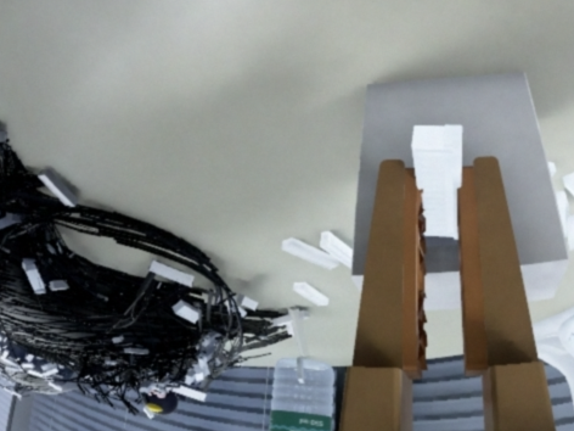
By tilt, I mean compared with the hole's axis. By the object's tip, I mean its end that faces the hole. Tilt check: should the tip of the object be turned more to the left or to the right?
right
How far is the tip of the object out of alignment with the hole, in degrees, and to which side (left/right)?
2 degrees, left
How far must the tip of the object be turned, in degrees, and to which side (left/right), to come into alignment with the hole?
2 degrees, right
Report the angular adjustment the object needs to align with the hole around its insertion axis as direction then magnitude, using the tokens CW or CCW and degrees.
CCW 6
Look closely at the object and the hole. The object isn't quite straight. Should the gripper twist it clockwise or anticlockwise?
anticlockwise
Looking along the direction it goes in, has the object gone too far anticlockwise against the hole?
No
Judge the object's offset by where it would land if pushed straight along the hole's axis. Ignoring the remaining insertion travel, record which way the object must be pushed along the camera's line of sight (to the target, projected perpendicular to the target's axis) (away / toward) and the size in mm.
Away, 3.4 mm
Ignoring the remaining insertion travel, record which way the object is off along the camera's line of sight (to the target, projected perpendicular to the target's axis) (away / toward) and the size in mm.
Toward, 3.4 mm
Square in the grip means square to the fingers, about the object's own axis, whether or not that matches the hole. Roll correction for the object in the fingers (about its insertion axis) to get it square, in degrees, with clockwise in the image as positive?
-5°
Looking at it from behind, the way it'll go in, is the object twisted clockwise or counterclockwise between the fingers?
clockwise
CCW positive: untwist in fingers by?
+5°
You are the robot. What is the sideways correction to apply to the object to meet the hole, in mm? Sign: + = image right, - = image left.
-1.8 mm
